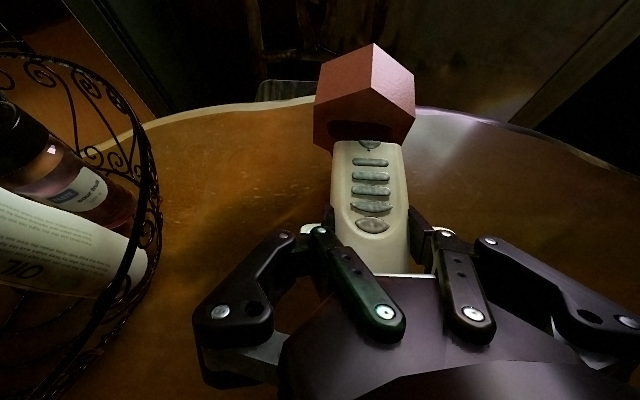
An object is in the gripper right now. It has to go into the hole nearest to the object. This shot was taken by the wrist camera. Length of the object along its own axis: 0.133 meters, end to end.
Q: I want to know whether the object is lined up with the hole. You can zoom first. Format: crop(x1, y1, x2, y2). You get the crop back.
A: crop(250, 30, 510, 290)
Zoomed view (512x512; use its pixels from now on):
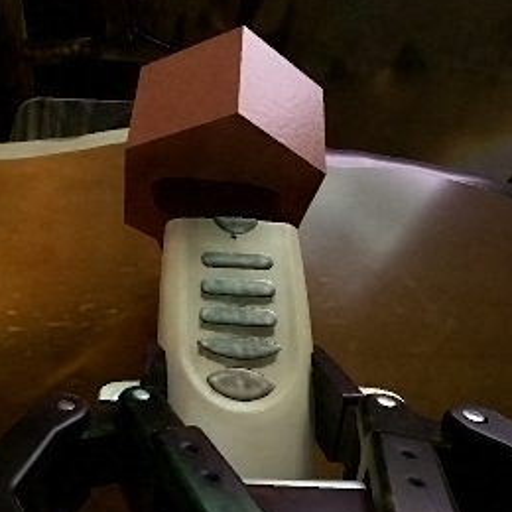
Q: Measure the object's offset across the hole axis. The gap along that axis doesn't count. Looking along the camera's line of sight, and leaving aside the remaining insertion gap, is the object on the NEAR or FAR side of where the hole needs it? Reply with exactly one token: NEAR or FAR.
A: NEAR
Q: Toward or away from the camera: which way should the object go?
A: Away from the camera
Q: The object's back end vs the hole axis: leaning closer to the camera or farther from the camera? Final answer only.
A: Farther
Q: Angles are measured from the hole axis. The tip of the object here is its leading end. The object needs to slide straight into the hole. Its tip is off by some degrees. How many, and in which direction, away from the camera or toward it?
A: 4 degrees, toward the camera.
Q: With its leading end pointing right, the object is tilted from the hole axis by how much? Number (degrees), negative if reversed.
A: -5
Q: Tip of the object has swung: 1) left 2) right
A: 1
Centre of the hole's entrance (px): [214, 202]
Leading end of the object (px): [228, 232]
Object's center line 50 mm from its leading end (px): [232, 357]
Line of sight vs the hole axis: 48 degrees
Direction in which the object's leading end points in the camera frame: [0.04, -0.92, 0.39]
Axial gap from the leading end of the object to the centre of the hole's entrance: 19 mm
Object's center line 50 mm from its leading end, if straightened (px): [220, 353]
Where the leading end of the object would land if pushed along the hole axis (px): [230, 193]
